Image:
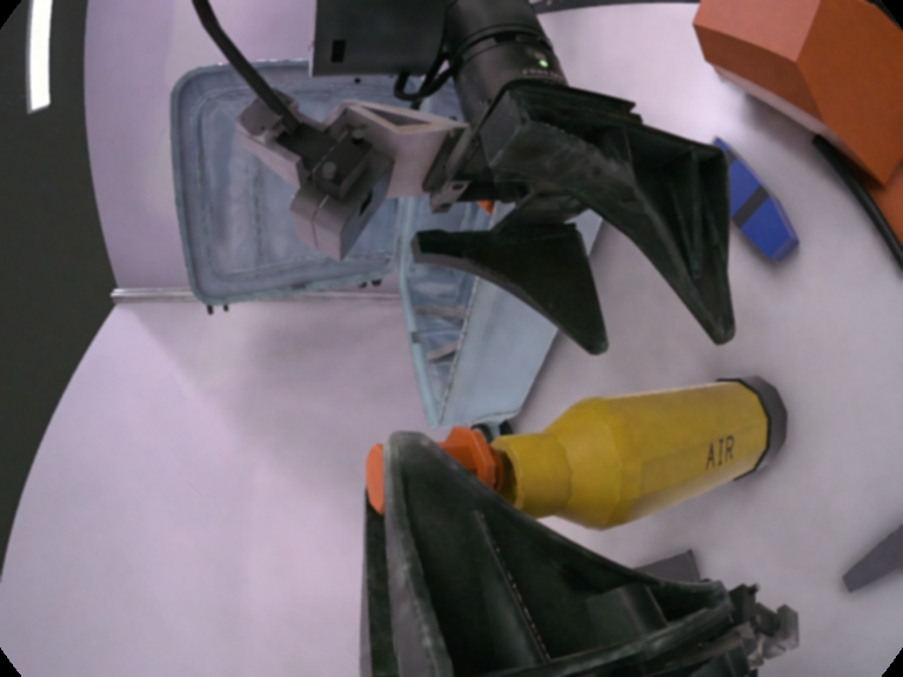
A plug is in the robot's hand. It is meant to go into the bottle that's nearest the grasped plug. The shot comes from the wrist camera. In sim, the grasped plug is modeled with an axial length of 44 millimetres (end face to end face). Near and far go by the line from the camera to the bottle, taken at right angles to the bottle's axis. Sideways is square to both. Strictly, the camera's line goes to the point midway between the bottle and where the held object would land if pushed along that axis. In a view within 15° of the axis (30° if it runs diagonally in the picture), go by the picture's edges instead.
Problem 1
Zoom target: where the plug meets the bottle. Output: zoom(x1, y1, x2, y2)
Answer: zoom(360, 360, 570, 570)
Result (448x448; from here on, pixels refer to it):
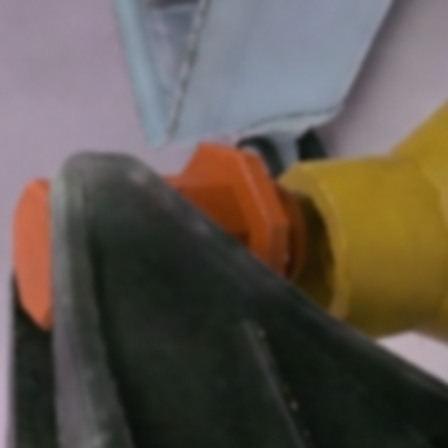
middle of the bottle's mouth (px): (303, 259)
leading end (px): (273, 234)
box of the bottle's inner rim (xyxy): [277, 193, 332, 325]
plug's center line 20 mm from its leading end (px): (174, 244)
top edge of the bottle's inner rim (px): (294, 192)
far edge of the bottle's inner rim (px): (278, 261)
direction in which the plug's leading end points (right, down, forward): [0.87, 0.09, 0.48]
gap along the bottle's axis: 0.0050 m
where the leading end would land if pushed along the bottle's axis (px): (299, 231)
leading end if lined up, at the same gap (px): (277, 262)

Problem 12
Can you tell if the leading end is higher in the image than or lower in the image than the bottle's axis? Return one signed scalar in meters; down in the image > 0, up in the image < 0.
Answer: -0.0052

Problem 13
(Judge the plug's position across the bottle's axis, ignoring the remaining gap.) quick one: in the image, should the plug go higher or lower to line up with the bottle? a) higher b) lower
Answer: b

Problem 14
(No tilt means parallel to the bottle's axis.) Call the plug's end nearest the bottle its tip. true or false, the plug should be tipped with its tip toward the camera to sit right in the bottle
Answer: true

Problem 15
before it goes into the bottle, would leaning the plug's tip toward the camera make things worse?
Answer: no

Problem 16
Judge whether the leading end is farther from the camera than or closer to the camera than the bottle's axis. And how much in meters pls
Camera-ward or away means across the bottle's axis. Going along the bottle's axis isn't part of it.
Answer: 0.0001 m farther
